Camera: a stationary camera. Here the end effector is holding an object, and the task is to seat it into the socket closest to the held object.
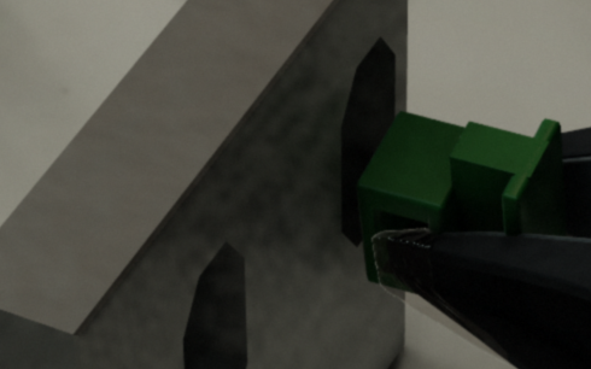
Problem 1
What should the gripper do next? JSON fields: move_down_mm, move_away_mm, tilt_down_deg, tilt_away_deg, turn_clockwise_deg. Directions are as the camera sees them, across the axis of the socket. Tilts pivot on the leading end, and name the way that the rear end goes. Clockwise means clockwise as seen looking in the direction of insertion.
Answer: {"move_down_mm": -8.7, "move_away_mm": -4.1, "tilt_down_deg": 3, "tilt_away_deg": 0, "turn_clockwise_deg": 0}

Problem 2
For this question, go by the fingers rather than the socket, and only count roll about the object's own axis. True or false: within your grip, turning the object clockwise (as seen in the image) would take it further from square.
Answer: False

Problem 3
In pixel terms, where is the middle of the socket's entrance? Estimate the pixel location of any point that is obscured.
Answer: (368, 143)

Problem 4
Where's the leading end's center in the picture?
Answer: (381, 195)

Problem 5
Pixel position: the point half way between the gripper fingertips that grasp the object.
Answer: (427, 220)

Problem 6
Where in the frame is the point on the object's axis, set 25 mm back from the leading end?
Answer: (501, 227)

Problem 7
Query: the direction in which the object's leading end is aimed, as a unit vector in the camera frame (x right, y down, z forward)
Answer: [-0.91, -0.24, 0.33]

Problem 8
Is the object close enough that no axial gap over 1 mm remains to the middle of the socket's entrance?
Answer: no

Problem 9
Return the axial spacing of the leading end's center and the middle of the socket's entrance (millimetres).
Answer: 4.3 mm

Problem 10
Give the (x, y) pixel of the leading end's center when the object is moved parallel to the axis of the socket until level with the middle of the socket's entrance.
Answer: (361, 188)
